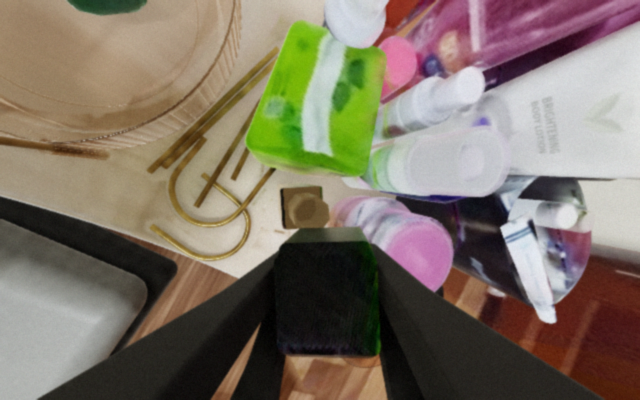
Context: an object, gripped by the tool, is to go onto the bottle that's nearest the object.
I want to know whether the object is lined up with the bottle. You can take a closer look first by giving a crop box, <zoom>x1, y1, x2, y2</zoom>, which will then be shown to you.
<zoom>240, 160, 430, 350</zoom>
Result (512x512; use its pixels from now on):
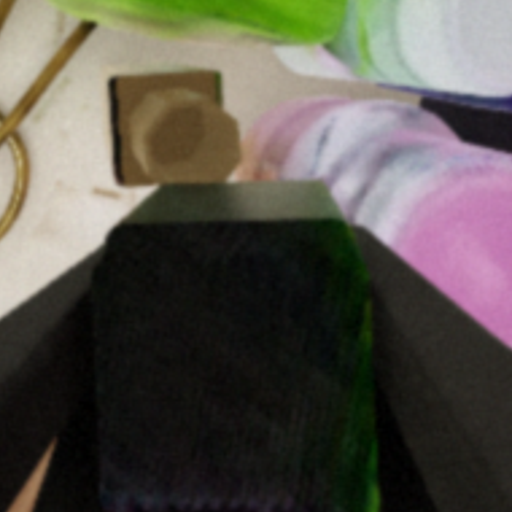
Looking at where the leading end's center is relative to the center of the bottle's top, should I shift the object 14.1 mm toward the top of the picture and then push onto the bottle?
No. Tilt the object's rear end 20 degrees to the right and 6 degrees toward the bottom of the picture, pivoting on its leading end. Then make that move, and guide it straight on.
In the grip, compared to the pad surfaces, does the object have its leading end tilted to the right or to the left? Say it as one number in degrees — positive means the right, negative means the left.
-1
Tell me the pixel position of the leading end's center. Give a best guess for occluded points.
[243, 279]
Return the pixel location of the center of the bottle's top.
[193, 148]
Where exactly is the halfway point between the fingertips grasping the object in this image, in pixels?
[240, 264]
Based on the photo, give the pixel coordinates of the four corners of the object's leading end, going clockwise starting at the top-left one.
[153, 184], [327, 178], [336, 378], [161, 378]
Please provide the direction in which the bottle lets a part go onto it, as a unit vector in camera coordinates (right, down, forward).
[-0.26, -0.11, 0.96]
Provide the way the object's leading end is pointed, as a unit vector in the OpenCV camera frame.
[0.09, 0.00, 1.00]
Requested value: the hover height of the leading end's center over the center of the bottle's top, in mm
38.3 mm
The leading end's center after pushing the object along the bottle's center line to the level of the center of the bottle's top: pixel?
[191, 209]
